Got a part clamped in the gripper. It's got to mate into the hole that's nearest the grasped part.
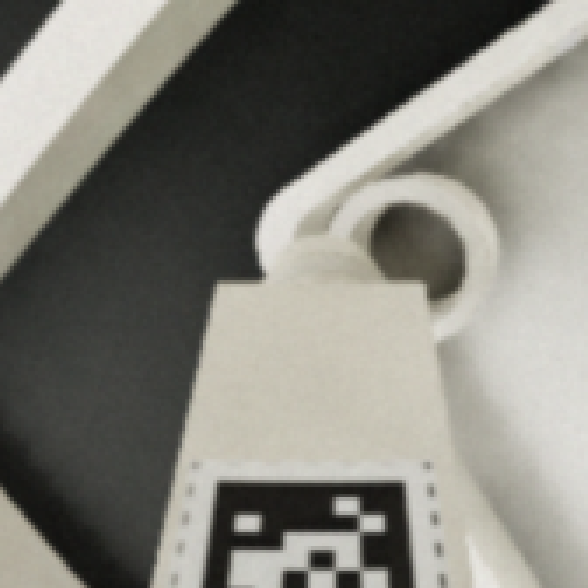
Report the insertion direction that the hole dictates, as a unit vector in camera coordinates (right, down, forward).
[0.32, -0.13, 0.94]

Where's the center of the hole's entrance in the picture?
(405, 265)

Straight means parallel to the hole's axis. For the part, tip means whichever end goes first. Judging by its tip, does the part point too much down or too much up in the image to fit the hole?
up

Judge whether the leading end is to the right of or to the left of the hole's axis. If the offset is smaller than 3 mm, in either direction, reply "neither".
left

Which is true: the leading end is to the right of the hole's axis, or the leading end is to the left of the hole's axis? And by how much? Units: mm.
left, 12 mm

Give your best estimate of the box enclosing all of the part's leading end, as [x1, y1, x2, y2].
[266, 231, 379, 329]

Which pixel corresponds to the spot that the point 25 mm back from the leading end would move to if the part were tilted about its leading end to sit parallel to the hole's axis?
(279, 306)

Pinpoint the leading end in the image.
(322, 281)

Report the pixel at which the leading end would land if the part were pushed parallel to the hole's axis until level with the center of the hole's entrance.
(343, 270)

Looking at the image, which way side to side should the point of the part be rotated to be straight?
Right

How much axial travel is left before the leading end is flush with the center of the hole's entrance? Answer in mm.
Can't tell exactly from nearly end-on: probably 2 to 20 mm. A look from the side would settle it.

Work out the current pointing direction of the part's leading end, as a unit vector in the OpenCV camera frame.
[0.06, -0.48, 0.87]

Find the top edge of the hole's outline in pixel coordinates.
(406, 201)
